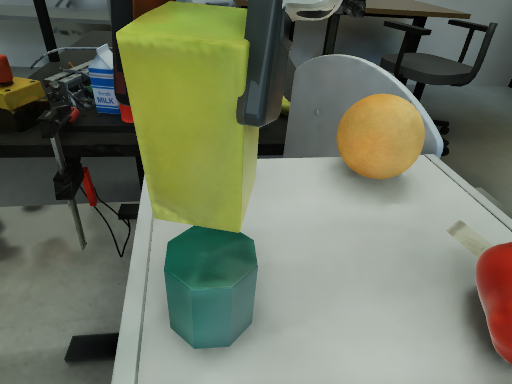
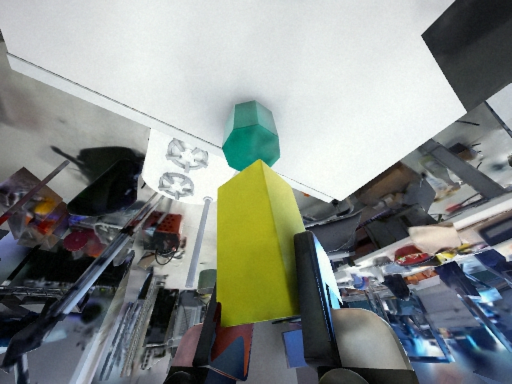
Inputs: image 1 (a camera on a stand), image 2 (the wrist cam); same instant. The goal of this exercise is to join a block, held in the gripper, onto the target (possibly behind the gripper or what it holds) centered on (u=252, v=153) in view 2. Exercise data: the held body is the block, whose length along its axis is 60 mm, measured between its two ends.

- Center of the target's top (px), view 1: (211, 253)
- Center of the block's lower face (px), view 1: (208, 197)
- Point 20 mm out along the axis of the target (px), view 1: (211, 215)
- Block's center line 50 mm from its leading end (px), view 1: (201, 59)
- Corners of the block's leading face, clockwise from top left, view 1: (182, 166), (256, 177), (240, 234), (152, 219)
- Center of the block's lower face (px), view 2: (255, 186)
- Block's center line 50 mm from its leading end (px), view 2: (271, 287)
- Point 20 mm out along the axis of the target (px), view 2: (253, 172)
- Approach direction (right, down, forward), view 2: [-0.05, -0.73, 0.68]
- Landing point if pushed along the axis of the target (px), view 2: (252, 155)
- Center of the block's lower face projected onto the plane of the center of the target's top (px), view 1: (208, 255)

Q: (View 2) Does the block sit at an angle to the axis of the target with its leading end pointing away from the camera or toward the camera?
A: Toward

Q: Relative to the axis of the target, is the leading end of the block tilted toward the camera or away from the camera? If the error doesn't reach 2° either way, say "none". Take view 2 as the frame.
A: Toward

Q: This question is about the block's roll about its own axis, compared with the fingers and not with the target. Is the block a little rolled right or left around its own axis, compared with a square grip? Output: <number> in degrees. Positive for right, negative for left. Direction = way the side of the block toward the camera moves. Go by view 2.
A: -6.4

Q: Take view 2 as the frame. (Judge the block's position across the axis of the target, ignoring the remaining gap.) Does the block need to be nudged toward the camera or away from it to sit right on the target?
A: Toward it

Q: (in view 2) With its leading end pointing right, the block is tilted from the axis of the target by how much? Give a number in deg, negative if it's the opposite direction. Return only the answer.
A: -4.3

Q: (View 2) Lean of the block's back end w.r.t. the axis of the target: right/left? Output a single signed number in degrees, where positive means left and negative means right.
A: -4.3

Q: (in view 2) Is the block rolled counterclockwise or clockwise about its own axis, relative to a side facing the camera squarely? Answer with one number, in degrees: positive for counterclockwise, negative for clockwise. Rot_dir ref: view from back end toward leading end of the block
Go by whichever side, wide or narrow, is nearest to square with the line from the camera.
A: 33.4

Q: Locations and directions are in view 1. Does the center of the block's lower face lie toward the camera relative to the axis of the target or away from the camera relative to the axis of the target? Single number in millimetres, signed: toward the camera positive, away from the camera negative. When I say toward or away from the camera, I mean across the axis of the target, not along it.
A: 1

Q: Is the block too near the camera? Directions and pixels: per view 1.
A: Yes
